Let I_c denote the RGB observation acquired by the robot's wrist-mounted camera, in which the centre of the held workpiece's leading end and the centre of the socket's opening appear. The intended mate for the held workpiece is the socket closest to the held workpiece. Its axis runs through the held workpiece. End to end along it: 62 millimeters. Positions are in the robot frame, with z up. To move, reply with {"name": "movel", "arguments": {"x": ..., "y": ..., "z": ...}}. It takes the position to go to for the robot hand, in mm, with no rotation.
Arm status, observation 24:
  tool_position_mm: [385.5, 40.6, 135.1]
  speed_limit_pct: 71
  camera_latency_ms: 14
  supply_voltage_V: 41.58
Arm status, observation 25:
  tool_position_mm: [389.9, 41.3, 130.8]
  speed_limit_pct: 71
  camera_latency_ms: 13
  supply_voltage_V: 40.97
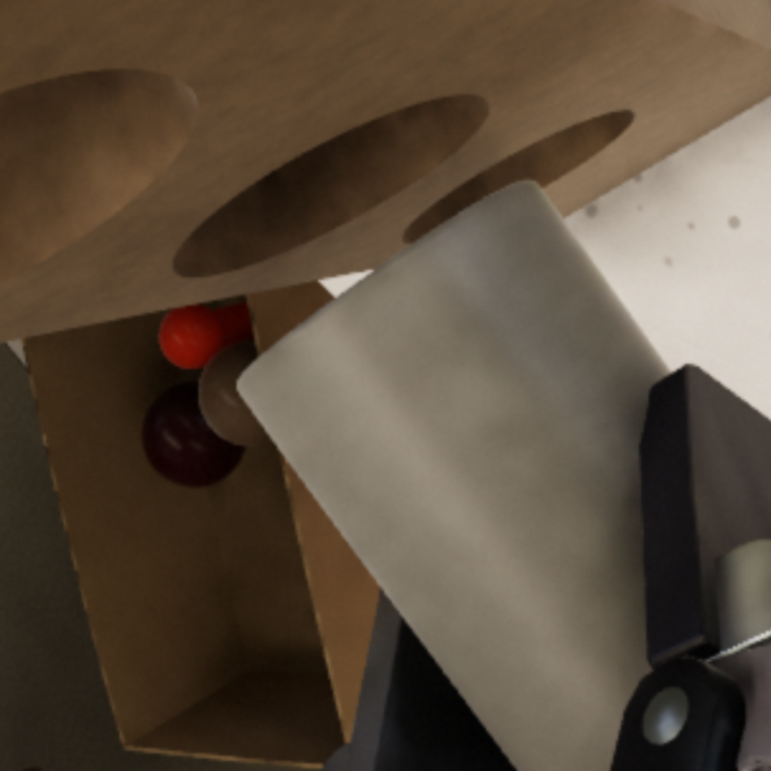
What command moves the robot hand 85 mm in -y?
{"name": "movel", "arguments": {"x": 389.9, "y": -43.7, "z": 130.8}}
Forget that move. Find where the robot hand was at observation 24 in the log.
[385.5, 40.6, 135.1]
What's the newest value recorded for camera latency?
13 ms
